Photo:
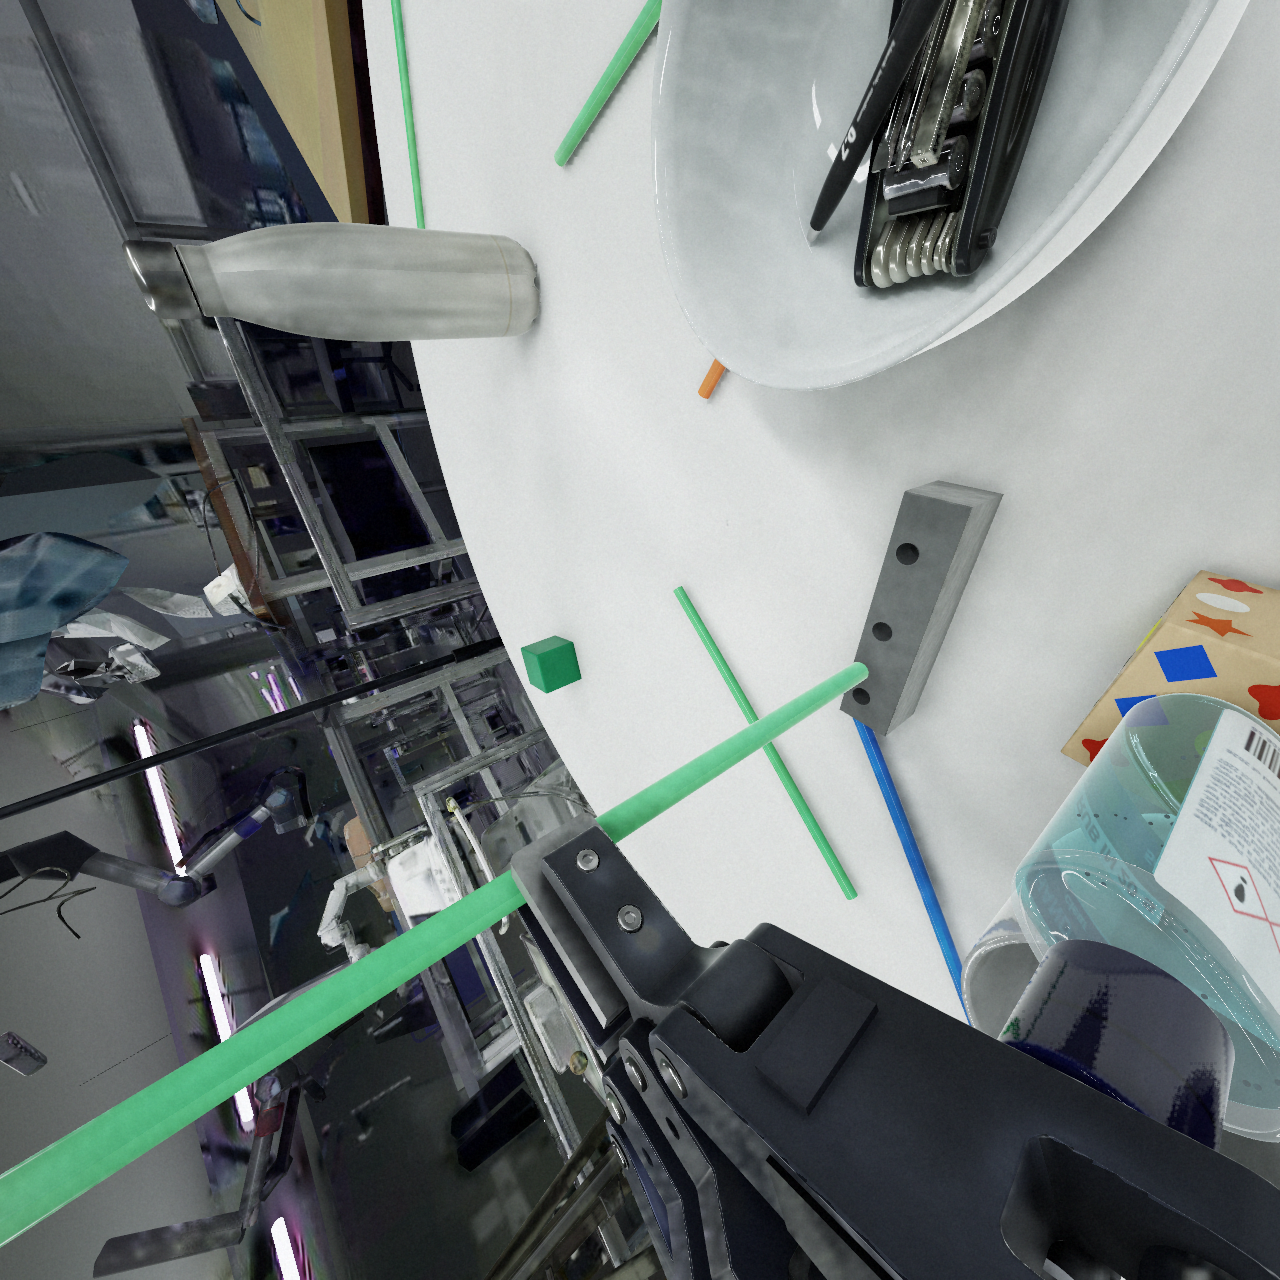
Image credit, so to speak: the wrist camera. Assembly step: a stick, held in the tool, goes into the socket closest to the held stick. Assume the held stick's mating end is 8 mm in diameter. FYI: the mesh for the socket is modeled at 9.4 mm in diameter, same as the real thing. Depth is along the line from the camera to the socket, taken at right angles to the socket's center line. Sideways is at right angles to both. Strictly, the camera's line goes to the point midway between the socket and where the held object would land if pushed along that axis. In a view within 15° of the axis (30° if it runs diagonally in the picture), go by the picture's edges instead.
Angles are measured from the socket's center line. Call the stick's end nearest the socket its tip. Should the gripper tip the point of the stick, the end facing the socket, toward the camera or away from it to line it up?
Toward the camera

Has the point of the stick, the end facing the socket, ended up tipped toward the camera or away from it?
Away from it

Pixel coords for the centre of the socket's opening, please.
(882, 631)

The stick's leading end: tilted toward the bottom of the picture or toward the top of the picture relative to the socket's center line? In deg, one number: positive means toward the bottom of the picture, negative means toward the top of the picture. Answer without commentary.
0

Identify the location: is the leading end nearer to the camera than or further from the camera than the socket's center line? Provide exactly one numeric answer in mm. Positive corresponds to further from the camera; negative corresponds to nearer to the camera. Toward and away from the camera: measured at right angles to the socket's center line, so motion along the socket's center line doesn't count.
-3.9

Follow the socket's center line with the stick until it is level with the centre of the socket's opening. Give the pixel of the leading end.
(901, 644)

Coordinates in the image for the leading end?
(858, 671)

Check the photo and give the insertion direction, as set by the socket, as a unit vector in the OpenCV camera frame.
[0.79, -0.33, 0.51]

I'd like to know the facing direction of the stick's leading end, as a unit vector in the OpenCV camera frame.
[0.76, -0.28, 0.58]

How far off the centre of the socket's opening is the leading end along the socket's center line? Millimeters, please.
33.9 mm

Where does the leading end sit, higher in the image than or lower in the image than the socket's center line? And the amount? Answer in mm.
lower, 9.1 mm

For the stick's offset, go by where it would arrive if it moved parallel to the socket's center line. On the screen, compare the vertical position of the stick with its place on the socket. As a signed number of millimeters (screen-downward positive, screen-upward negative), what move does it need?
-9.1 mm
